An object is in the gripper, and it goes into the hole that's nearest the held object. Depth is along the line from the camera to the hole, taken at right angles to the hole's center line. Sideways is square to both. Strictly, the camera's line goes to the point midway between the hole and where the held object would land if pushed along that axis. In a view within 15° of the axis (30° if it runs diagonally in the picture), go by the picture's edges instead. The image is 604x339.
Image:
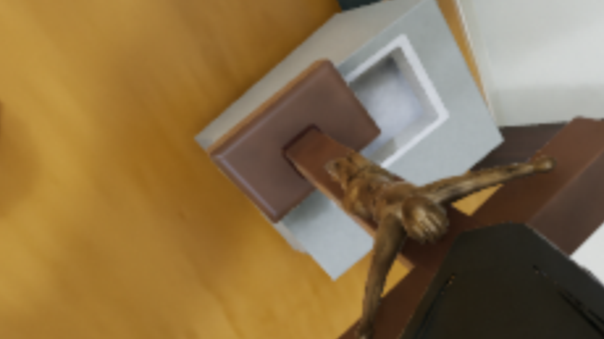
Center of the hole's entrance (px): (368, 122)
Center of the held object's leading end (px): (293, 139)
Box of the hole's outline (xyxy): [287, 44, 440, 197]
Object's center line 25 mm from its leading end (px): (309, 148)
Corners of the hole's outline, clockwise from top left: (287, 129), (399, 44), (440, 117), (340, 197)
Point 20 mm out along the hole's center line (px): (387, 132)
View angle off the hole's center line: 23°
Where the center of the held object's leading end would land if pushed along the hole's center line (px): (291, 137)

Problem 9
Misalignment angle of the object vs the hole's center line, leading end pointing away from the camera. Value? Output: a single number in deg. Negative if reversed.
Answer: 3

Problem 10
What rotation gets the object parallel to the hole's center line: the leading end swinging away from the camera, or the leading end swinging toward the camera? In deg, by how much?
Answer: 3° toward

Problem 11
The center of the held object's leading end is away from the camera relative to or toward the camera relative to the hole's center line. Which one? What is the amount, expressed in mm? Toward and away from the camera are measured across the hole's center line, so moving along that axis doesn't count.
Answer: 24 mm toward

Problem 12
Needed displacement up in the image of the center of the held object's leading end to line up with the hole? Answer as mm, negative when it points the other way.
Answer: 21

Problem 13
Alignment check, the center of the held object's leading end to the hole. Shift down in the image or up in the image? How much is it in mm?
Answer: 21 mm up

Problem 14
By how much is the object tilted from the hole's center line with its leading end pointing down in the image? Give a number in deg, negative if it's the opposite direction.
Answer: 3

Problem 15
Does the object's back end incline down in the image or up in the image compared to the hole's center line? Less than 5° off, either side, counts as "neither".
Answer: neither
